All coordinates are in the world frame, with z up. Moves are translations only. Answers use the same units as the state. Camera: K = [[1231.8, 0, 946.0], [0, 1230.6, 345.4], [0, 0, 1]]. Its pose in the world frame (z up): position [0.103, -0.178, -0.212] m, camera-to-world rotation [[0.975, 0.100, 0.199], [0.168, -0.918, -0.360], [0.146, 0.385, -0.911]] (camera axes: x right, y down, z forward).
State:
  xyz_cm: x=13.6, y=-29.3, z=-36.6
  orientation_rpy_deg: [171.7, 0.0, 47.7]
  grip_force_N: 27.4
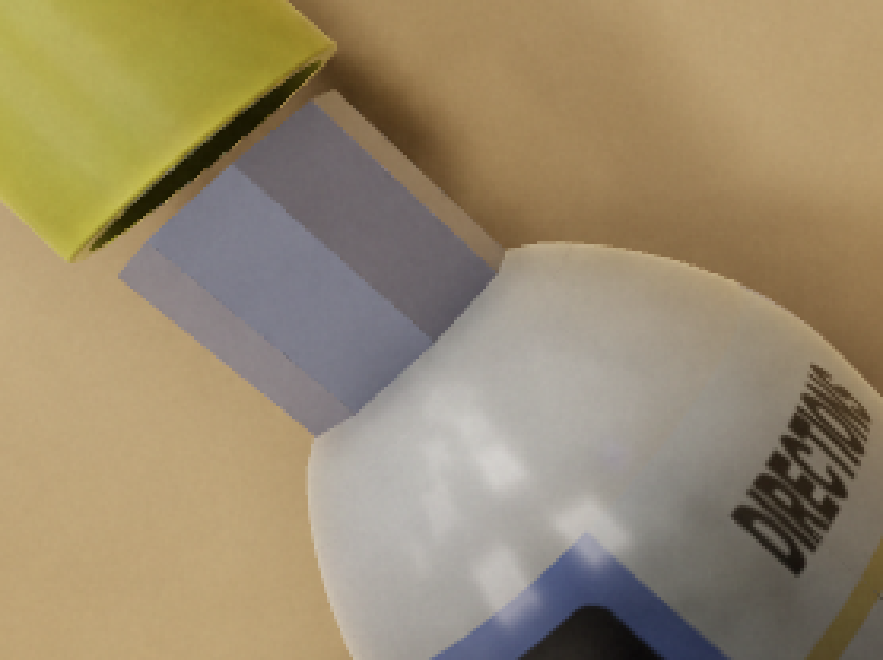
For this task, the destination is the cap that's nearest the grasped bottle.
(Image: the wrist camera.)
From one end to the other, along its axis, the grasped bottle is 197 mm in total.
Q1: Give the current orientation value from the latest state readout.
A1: [171.7, 0.0, 47.7]

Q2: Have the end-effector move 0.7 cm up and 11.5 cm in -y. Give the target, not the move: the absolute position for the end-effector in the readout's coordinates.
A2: x=13.6, y=-40.8, z=-35.9
